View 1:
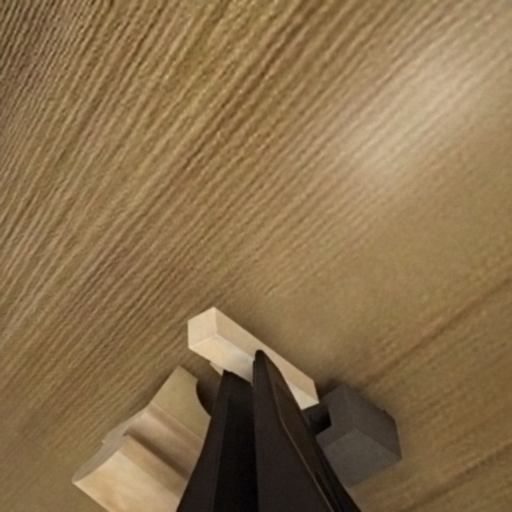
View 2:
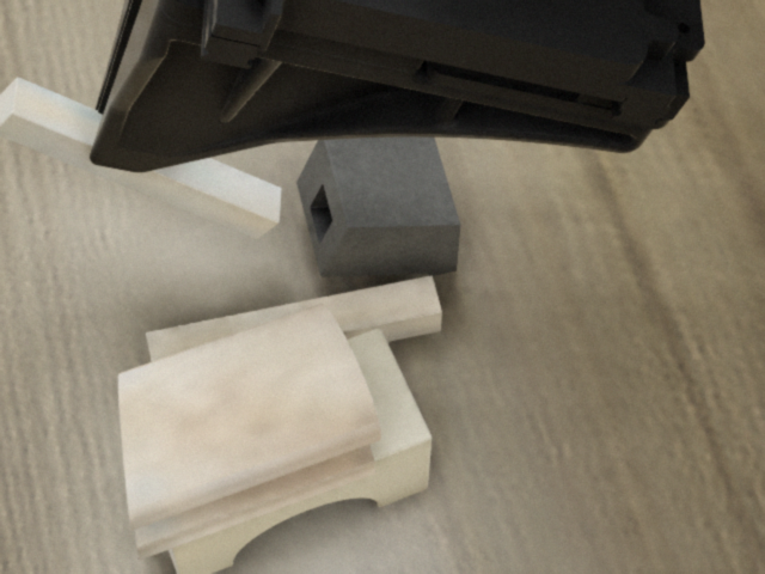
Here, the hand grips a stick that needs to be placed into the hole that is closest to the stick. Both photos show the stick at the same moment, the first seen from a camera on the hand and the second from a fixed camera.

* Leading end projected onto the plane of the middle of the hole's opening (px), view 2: [312, 213]
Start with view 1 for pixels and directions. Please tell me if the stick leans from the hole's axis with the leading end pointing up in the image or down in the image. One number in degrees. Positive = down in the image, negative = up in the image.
-0.5
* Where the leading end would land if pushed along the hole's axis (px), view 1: [323, 407]
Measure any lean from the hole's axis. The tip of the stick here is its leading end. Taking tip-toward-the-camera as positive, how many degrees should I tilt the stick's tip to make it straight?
22.5 degrees
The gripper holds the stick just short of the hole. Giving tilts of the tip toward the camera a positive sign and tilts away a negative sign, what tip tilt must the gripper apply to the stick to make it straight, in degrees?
+22.5°
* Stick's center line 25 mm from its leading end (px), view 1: [276, 376]
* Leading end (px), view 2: [269, 214]
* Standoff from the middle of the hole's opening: 11 mm
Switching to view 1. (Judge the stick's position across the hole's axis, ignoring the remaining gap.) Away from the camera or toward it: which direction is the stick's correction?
Toward the camera.
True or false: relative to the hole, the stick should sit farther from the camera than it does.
False
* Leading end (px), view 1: [305, 395]
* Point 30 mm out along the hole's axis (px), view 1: [267, 386]
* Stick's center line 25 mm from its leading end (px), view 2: [178, 176]
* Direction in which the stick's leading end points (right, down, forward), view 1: [0.52, 0.54, 0.67]
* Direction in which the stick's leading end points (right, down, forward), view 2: [0.80, 0.32, 0.50]
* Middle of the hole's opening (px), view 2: [321, 213]
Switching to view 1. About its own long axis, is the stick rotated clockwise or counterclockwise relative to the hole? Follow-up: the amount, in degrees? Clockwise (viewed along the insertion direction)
4.7 degrees clockwise
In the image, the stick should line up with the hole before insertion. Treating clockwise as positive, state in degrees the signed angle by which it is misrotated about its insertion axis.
+4.7°
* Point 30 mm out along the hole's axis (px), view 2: [199, 216]
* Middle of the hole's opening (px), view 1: [319, 420]
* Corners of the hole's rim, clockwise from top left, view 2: [322, 182], [332, 220], [319, 244], [309, 207]
